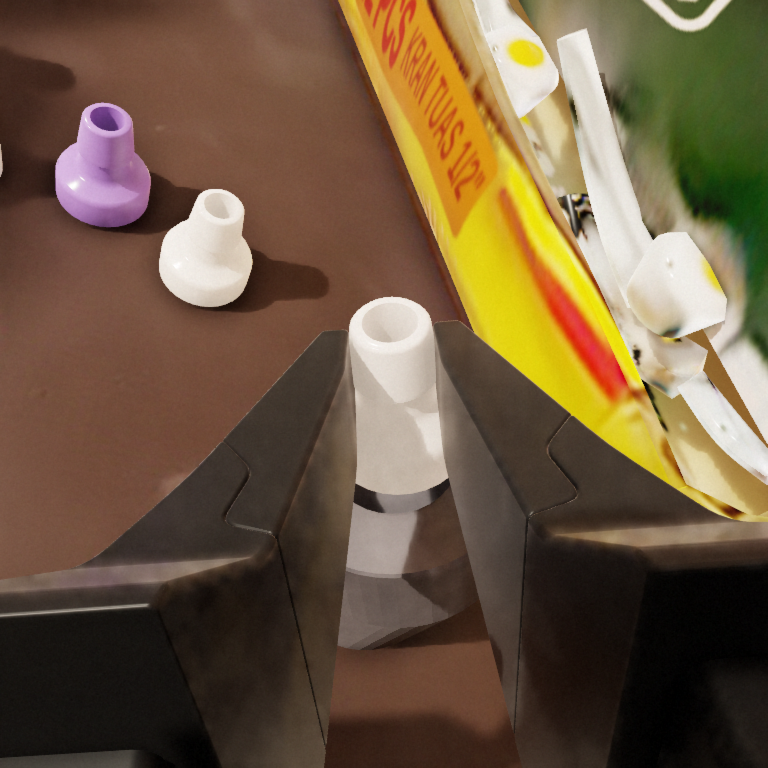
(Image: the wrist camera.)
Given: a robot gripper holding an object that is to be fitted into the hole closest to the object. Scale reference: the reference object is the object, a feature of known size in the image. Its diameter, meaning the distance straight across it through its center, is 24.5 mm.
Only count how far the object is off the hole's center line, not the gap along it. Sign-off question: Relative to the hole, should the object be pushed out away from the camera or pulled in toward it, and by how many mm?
Out away from the camera, 9 mm
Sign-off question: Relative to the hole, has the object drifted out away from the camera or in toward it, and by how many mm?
In toward the camera, 9 mm
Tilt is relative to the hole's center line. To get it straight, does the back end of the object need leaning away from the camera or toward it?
Toward the camera
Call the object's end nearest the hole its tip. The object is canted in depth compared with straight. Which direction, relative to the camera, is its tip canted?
Toward the camera
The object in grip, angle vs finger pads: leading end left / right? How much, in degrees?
0 deg
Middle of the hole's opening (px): [394, 457]
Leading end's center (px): [399, 437]
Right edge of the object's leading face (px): [469, 430]
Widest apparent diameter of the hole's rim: 128 px
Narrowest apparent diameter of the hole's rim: 107 px
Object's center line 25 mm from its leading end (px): [391, 337]
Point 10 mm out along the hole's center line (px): [391, 428]
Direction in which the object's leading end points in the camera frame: [0.07, 0.65, 0.75]
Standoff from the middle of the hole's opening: 20 mm
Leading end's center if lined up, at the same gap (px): [388, 398]
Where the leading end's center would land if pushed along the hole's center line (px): [405, 494]
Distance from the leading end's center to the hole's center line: 9 mm
